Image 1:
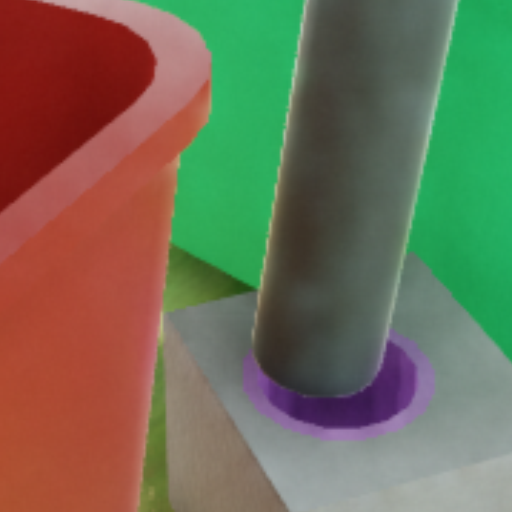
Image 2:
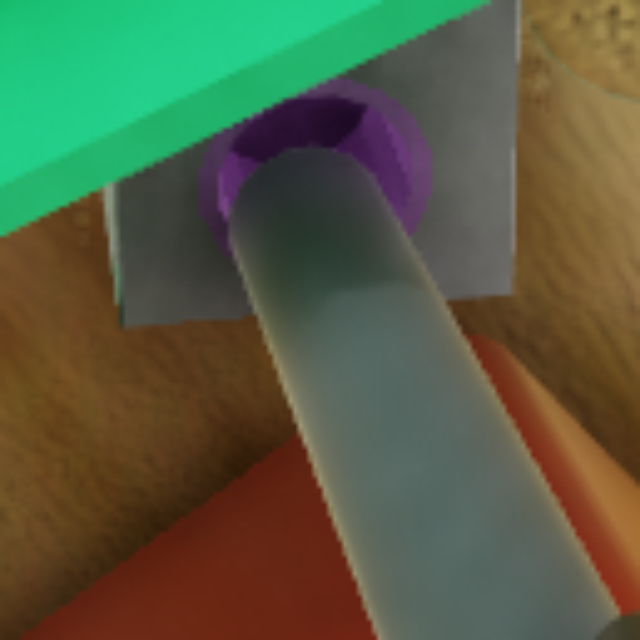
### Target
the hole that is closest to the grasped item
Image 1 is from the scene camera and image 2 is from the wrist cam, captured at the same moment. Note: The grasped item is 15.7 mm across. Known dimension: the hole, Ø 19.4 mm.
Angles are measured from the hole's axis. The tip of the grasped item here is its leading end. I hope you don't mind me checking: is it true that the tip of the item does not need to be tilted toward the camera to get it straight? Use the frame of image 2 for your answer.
No
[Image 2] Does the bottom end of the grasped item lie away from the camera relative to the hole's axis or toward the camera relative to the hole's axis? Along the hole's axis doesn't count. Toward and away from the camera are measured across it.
Away
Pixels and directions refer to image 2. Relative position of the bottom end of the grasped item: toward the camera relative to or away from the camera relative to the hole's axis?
Away
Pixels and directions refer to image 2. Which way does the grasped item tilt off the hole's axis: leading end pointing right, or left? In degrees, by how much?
Left, 4 deg
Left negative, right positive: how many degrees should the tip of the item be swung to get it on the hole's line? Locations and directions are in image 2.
4°
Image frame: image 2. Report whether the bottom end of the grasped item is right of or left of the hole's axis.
Left
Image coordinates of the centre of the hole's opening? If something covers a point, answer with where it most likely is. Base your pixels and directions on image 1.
(337, 375)
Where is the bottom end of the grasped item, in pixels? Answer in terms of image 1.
(314, 363)
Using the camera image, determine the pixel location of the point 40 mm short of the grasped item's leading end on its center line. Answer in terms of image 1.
(366, 78)
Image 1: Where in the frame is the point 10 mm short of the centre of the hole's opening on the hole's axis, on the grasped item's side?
(340, 310)
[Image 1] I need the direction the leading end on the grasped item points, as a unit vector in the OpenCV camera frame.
[-0.08, 0.85, 0.52]
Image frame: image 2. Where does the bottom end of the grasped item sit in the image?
(304, 214)
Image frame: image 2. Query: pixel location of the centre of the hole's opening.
(315, 183)
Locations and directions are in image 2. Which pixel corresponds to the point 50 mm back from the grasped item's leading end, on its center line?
(419, 462)
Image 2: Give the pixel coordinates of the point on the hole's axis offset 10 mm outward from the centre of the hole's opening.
(331, 233)
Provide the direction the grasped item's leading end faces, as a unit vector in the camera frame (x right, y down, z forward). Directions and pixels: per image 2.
[-0.15, -0.28, 0.95]
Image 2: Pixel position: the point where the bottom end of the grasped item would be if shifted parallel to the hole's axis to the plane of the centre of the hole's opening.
(302, 206)
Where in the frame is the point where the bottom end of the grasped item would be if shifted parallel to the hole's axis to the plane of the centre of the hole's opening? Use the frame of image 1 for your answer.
(313, 373)
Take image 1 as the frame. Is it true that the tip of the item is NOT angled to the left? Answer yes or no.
no
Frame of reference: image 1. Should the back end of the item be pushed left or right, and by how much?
Left, 7°
